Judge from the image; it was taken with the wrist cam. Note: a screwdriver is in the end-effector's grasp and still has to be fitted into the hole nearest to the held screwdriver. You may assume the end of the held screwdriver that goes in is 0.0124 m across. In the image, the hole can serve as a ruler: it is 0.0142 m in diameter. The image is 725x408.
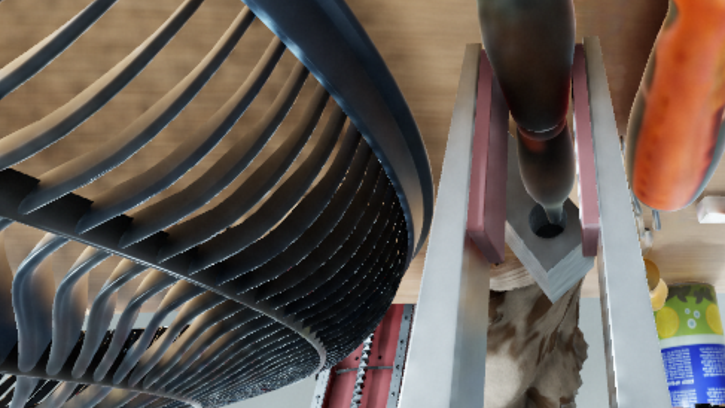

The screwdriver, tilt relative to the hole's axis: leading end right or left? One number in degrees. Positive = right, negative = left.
+0.7

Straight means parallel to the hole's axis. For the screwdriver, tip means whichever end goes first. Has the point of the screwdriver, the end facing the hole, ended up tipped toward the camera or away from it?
Toward the camera

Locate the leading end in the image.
[555, 219]

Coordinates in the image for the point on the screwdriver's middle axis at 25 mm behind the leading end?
[550, 184]

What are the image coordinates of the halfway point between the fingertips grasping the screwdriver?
[536, 76]

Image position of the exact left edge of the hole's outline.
[528, 221]

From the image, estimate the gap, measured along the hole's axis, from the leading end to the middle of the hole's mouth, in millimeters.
0.1

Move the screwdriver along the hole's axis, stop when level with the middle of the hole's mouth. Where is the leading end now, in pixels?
[555, 219]

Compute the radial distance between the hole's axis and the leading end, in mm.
2.6
